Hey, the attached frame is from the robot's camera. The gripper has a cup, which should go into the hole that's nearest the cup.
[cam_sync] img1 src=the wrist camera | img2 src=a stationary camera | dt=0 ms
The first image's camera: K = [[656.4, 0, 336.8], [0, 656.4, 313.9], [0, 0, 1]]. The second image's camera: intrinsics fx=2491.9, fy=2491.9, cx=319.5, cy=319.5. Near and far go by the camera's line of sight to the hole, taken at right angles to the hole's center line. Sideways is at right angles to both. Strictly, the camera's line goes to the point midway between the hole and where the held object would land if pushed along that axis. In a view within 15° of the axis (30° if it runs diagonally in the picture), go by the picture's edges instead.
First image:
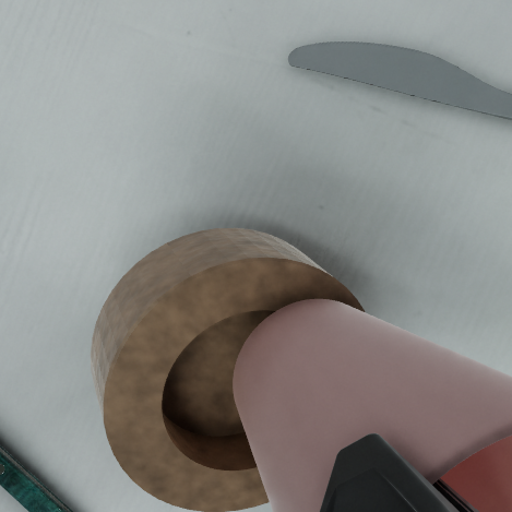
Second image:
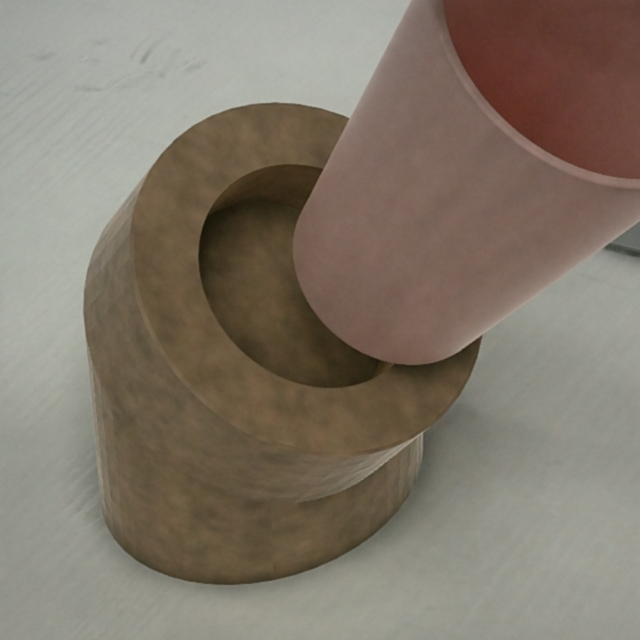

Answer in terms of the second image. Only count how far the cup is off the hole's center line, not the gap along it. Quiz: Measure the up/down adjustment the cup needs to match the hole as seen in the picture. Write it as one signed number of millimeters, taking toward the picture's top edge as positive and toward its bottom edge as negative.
+14.7 mm
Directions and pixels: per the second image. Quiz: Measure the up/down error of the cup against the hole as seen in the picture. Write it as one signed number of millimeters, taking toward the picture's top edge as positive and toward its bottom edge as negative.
-14.7 mm
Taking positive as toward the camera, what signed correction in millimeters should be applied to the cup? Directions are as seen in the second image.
+16.9 mm
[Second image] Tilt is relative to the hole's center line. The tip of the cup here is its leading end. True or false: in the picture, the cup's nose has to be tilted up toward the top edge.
True
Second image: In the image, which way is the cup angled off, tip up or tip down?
Tip down
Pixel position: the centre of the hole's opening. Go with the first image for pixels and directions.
(252, 393)
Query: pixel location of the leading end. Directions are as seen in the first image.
(308, 372)
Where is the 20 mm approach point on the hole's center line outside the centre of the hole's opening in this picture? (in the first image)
(270, 419)
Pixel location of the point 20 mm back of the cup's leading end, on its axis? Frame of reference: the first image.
(328, 393)
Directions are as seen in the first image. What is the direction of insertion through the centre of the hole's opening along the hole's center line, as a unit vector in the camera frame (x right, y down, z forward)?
[-0.42, -0.37, 0.83]
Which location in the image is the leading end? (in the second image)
(389, 271)
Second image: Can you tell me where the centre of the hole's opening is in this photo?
(312, 274)
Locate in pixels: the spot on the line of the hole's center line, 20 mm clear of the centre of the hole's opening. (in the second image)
(340, 246)
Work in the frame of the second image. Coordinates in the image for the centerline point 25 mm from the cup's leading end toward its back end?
(425, 229)
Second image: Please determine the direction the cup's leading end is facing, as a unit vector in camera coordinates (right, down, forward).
[-0.37, 0.44, 0.81]
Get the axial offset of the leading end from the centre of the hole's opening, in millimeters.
4.2
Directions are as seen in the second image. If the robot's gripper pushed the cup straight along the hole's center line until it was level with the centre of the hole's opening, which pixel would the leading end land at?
(383, 276)
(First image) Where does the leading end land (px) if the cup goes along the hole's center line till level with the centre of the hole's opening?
(304, 367)
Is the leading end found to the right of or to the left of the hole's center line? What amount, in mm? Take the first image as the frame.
21.8 mm right
